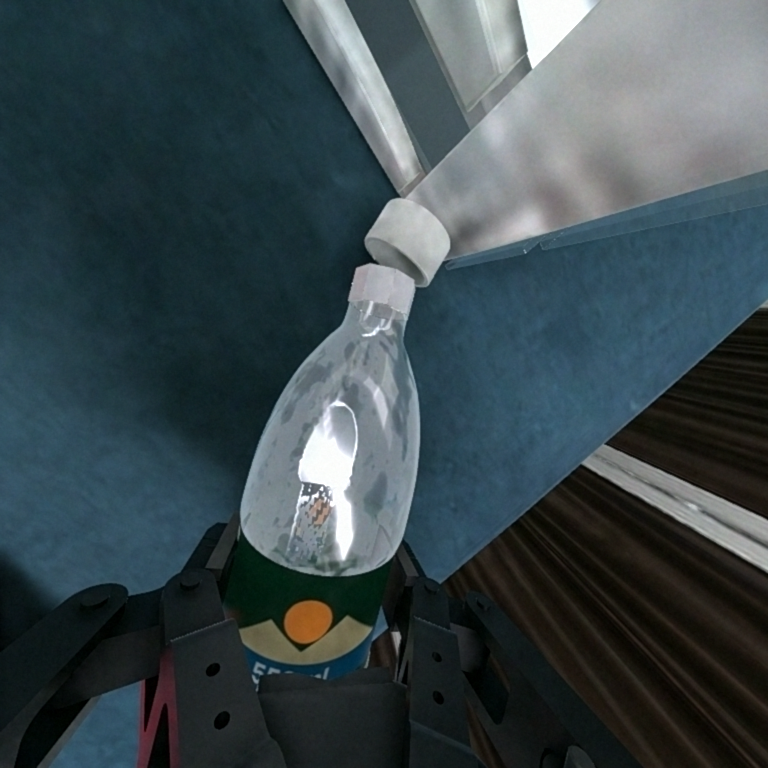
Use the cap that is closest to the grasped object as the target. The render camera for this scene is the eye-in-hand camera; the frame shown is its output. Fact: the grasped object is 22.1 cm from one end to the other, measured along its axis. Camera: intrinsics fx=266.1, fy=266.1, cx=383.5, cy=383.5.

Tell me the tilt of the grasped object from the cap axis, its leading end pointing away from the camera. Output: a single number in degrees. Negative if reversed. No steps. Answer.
6.0
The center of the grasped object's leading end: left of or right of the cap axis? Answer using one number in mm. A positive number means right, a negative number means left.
-0.1
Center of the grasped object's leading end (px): x=386, y=279
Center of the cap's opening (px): x=396, y=264
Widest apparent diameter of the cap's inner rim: 68 px
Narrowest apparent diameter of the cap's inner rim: 22 px
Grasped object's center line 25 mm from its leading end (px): x=371, y=336
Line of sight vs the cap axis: 72.3 deg
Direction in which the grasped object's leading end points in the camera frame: [0.25, -0.97, -0.02]
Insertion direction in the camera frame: [0.54, -0.84, -0.07]
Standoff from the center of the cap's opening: 7.2 mm
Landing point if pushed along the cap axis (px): x=396, y=264
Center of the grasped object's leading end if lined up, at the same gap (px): x=387, y=279
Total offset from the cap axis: 0.2 mm
